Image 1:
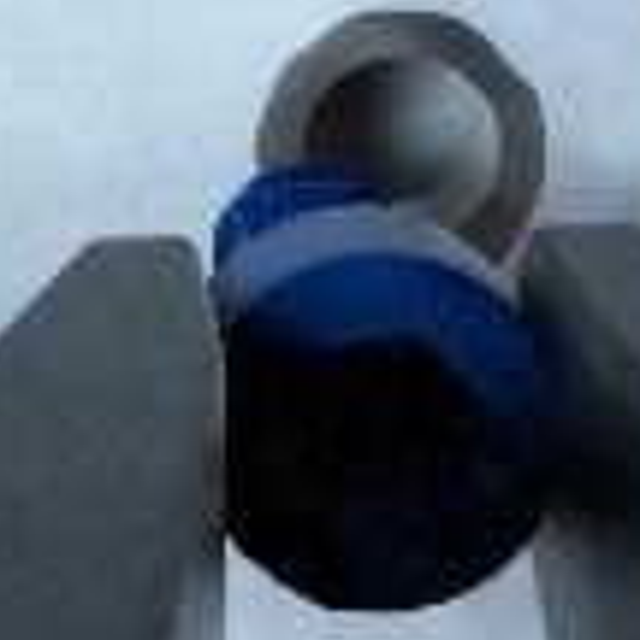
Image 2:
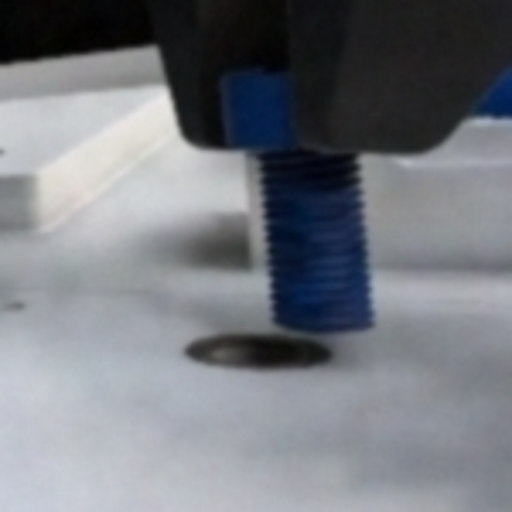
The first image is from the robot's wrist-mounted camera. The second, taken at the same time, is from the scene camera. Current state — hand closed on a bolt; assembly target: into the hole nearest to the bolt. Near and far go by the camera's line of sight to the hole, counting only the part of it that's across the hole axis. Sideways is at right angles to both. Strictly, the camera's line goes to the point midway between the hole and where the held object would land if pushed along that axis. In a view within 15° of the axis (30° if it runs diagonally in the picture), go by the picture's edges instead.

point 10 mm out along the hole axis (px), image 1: [417, 200]
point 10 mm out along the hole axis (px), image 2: [252, 267]
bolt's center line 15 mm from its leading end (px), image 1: [341, 338]
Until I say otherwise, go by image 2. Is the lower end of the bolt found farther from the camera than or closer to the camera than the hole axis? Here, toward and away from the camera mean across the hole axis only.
closer
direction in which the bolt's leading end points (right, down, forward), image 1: [0.02, -0.12, 0.99]
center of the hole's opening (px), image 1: [401, 152]
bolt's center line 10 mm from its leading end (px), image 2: [313, 234]
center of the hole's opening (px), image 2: [256, 351]
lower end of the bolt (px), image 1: [305, 252]
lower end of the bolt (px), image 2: [322, 324]
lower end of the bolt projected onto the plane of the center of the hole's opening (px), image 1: [302, 232]
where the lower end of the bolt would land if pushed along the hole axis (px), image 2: [323, 357]
